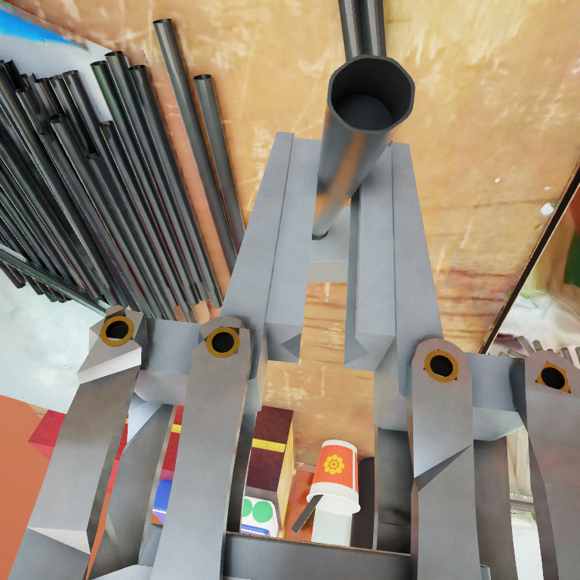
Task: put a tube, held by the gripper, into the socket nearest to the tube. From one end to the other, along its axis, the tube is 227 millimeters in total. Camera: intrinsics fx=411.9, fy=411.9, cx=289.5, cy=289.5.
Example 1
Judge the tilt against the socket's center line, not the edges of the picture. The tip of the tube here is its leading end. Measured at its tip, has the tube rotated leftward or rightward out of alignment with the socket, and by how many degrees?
Leftward, 2.9°
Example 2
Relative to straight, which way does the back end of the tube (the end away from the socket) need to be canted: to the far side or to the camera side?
Far side
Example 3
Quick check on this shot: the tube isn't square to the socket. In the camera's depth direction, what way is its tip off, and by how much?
Away from the camera, 24.4°
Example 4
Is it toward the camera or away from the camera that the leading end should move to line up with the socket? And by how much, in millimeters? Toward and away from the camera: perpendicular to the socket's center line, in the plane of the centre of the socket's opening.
0.8 mm away
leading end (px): (318, 228)
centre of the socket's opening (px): (316, 229)
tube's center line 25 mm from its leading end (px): (319, 225)
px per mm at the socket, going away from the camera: 1.3
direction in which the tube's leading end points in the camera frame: [0.04, -0.07, 1.00]
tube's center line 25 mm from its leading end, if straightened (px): (312, 210)
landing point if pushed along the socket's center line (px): (319, 230)
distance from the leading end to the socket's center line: 1.8 mm
